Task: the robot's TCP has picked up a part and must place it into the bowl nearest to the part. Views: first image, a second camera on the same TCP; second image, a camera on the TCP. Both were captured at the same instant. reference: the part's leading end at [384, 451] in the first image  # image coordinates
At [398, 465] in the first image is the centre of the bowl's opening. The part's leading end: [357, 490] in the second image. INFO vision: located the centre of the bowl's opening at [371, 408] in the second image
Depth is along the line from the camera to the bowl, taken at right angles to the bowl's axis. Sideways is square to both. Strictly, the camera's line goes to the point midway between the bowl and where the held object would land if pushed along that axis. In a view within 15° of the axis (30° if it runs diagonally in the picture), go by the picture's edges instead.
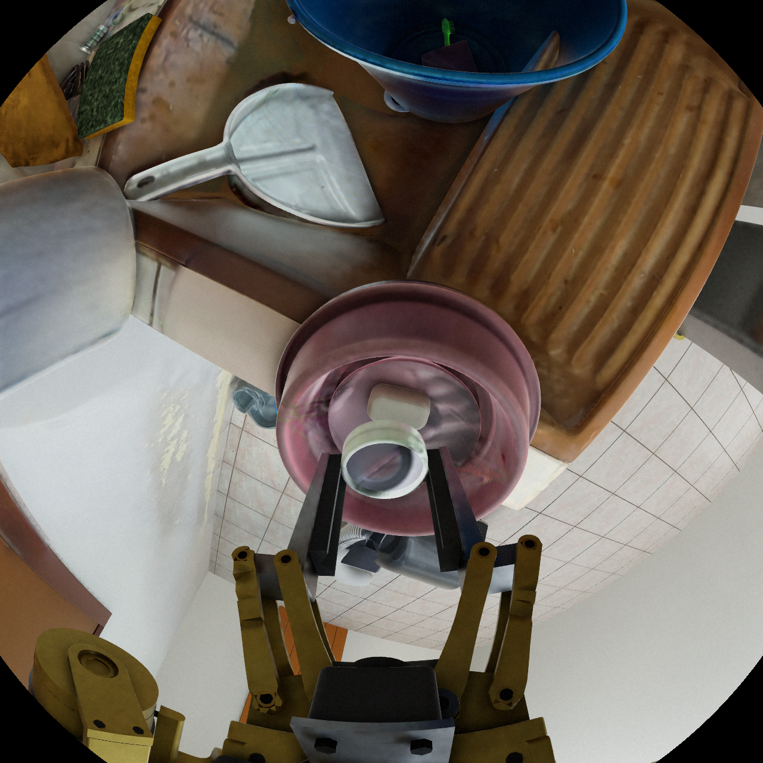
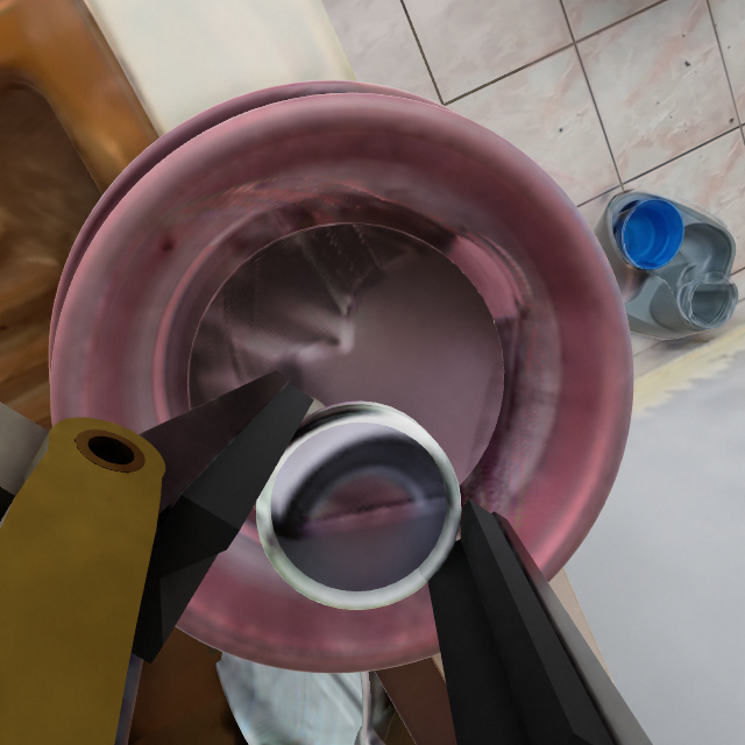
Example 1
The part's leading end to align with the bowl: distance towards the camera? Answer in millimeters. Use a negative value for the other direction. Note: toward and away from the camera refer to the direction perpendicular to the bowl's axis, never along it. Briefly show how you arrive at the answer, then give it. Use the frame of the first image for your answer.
The first image: leading end at [384, 451], bowl at [398, 465]
The second image: leading end at [357, 490], bowl at [371, 408]
Let g be the gap along the axis, d the offset away from the first image's camera, and s the offset to the right in the first image
s ≈ -9.8 mm
In the first image it looks -6.6 mm out along the axis: 0.68 g + 0.73 d + 0.03 s = -6.6
In the second image it looks -14.2 mm across the axis (right is positive): 0.96 d - 0.29 s = -14.2
Solving: g = 9.8 mm, d = -17.8 mm
Answer: -17.8

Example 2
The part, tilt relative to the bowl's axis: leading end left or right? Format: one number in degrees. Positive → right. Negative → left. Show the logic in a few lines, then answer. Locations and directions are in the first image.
Leading end at [384, 451]
10 mm back along its center line: [384, 463]
If it were straight, that would be at [382, 463]
The difference has a component of 2.5 px right
At about 1.81 px/mm, that's 2.5 / 1.81 = 1.4 mm
Its back end leans asin(1.4 / 10) = 8° that way, so its leading end points left
Answer: -8

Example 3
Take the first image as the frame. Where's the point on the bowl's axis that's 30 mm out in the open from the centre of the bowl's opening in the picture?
[393, 500]

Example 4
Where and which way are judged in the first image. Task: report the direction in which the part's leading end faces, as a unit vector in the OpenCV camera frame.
[0.00, -0.51, 0.86]

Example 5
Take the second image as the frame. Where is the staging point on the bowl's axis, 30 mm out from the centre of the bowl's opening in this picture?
[391, 442]

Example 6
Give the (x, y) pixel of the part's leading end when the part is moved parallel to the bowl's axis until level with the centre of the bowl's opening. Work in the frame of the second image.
[353, 476]

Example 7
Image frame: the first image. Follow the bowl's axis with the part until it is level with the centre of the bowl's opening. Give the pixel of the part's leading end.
[386, 441]

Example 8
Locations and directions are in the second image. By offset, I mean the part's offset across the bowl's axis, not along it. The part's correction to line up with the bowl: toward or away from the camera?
Toward
